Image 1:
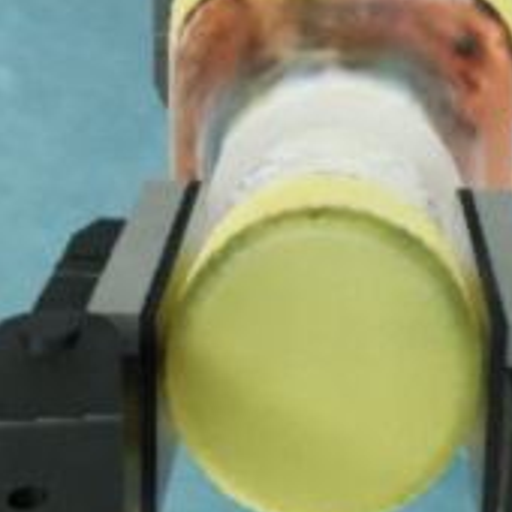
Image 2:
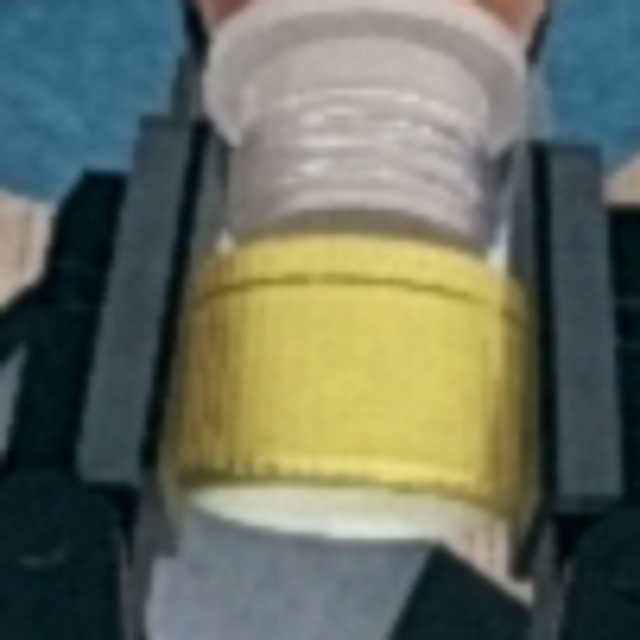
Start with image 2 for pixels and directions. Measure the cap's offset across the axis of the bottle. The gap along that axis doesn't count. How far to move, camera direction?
2.5 mm away from the camera.
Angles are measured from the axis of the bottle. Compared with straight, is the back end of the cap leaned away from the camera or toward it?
Away from the camera
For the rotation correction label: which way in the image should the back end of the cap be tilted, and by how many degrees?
Right, 2°
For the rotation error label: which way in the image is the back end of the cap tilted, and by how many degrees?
Left, 2°
